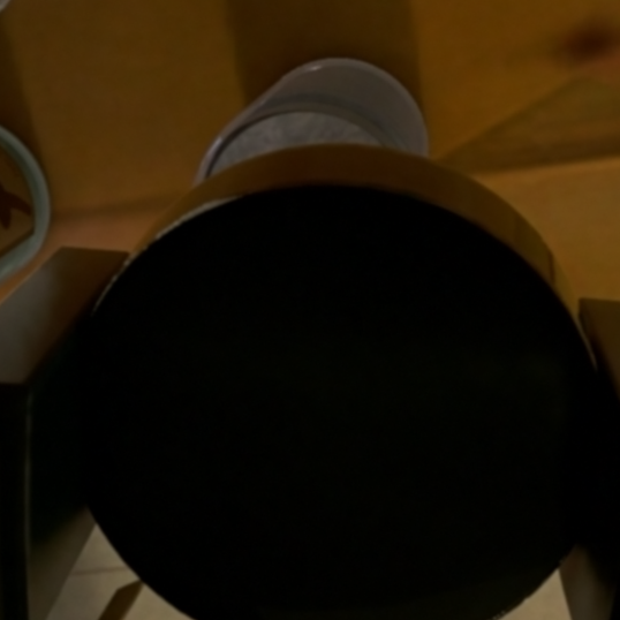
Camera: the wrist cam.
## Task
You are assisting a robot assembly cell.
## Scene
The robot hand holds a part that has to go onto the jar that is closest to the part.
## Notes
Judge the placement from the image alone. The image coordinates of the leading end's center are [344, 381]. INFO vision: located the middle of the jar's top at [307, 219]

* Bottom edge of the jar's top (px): [308, 321]
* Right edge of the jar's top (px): [413, 220]
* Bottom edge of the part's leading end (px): [347, 582]
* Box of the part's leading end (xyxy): [103, 141, 588, 581]
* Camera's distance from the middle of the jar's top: 20.5 cm
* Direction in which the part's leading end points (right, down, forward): [0.06, -0.43, 0.90]
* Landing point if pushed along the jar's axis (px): [381, 185]
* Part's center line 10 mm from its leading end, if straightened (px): [336, 422]

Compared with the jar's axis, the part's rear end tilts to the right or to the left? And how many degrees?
Left, 1°

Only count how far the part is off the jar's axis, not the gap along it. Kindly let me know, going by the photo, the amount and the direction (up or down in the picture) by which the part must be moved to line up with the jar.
Down, 6.0 mm

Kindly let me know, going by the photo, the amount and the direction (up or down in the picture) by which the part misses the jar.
Up, 6.0 mm

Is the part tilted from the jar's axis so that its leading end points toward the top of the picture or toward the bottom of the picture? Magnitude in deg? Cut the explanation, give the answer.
Up, 6°
